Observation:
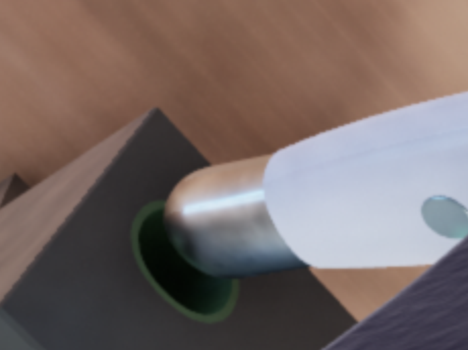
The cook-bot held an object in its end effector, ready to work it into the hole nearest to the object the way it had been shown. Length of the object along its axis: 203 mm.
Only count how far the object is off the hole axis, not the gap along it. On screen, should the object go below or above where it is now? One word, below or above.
below
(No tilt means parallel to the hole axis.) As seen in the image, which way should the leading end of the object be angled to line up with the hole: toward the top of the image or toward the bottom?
bottom
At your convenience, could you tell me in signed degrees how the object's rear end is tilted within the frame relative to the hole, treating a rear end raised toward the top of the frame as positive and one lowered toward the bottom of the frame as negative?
-14°
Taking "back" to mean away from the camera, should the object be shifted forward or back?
back
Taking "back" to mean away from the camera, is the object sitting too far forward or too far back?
too far forward
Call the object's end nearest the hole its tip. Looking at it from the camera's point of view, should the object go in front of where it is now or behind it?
behind
